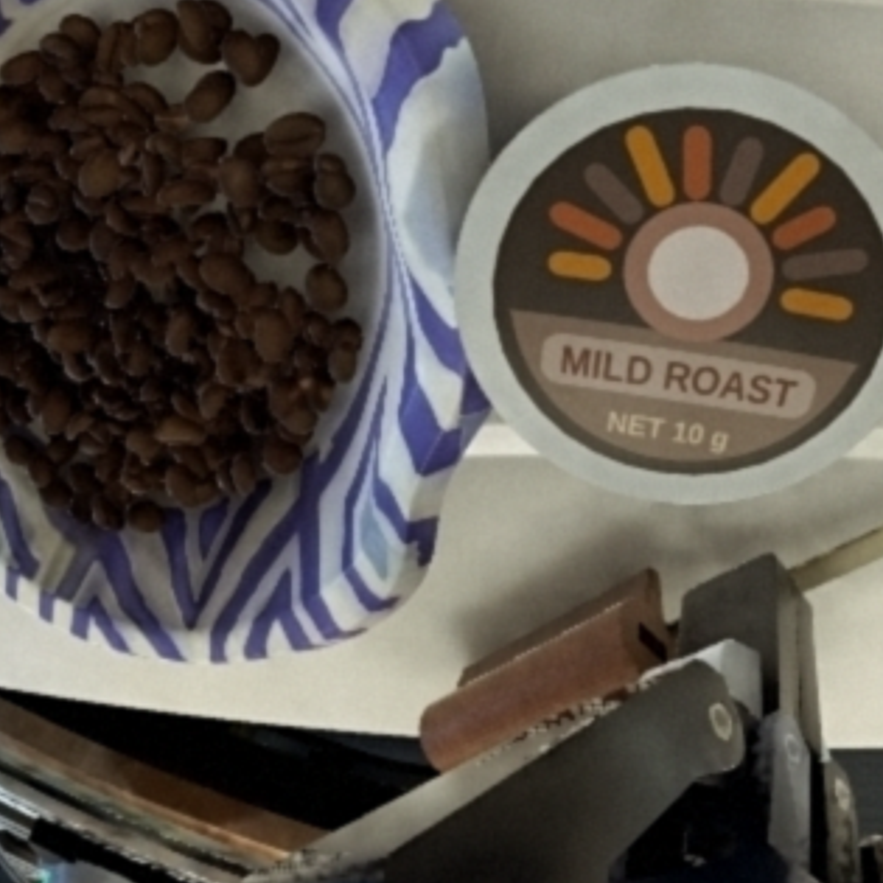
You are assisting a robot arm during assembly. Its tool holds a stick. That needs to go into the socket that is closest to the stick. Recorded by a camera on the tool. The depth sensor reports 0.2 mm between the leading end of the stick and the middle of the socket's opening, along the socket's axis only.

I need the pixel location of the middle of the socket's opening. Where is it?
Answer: [652, 643]
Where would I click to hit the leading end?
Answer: [672, 635]
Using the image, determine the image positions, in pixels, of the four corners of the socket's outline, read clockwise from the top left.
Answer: [639, 620], [666, 646], [666, 665], [637, 639]
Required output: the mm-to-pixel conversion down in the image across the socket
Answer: 5.2
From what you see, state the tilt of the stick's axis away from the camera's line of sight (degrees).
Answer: 63
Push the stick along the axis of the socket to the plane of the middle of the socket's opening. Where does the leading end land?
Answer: [671, 635]
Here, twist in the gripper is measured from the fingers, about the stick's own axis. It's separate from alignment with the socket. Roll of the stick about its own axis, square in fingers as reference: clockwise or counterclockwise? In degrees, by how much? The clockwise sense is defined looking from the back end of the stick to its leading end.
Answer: Can't tell exactly from this view: somewhere between 28° clockwise and 17° counterclockwise. A closer look or another angle would help.
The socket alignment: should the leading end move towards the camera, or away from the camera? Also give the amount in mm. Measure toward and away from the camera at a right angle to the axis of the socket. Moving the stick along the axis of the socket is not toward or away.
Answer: 8.8 mm towards
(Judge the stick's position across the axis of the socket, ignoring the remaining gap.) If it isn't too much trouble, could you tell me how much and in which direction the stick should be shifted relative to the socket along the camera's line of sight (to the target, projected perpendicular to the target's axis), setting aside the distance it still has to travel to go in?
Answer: 8.8 mm toward the camera
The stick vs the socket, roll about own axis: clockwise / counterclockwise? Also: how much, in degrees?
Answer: Hard to tell from this view: probably between 55° clockwise and 10° clockwise. A closer look or another angle would help.
